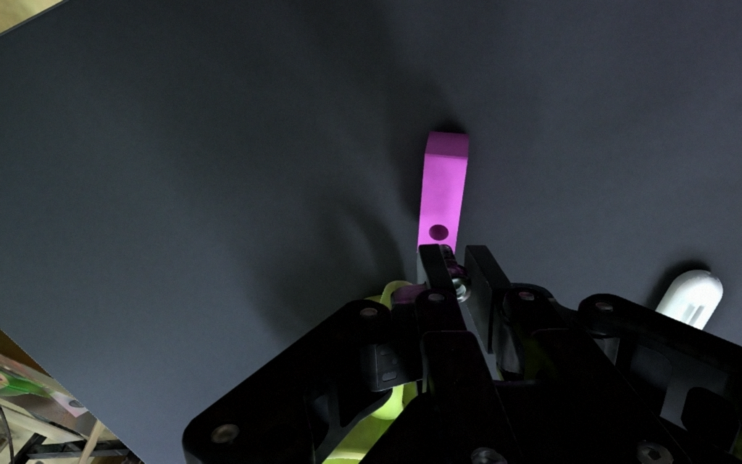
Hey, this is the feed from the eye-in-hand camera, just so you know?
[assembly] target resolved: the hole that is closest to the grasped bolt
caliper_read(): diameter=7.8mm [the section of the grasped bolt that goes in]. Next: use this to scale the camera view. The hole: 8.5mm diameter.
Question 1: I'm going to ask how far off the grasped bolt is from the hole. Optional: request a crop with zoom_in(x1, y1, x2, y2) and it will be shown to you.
zoom_in(390, 170, 510, 290)
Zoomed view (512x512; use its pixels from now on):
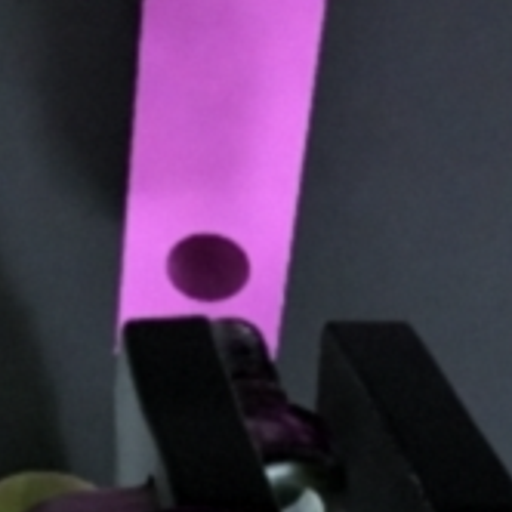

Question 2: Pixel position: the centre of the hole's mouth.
[207, 267]

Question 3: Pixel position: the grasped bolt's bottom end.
[224, 352]

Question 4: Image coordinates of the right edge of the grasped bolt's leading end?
[266, 351]

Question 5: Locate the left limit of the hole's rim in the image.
[165, 263]

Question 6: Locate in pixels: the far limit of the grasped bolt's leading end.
[220, 387]

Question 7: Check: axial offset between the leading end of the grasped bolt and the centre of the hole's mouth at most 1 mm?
no

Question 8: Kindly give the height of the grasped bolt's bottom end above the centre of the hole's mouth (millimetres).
18.5

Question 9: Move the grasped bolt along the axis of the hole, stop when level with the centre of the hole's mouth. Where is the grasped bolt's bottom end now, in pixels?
[235, 239]

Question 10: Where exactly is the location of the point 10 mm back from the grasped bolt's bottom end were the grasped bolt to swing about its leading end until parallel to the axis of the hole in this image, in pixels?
[216, 421]

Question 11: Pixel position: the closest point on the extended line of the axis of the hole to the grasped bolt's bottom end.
[193, 381]

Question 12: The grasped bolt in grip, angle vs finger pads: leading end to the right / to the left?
left

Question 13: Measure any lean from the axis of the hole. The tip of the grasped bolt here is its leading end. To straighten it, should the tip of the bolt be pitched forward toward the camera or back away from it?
The tip should be pitched forward toward the camera.

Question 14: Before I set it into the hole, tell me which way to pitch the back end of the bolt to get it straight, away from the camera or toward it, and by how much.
Away from the camera by 5°

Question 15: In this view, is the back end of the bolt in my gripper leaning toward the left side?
No

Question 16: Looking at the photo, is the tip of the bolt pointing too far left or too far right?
It's pointing too far left.

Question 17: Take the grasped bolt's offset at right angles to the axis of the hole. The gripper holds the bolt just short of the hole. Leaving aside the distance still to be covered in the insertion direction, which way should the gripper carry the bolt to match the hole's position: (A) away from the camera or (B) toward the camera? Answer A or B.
A

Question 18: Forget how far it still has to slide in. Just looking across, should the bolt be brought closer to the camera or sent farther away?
farther away

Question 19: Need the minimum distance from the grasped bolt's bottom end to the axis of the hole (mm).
4.5
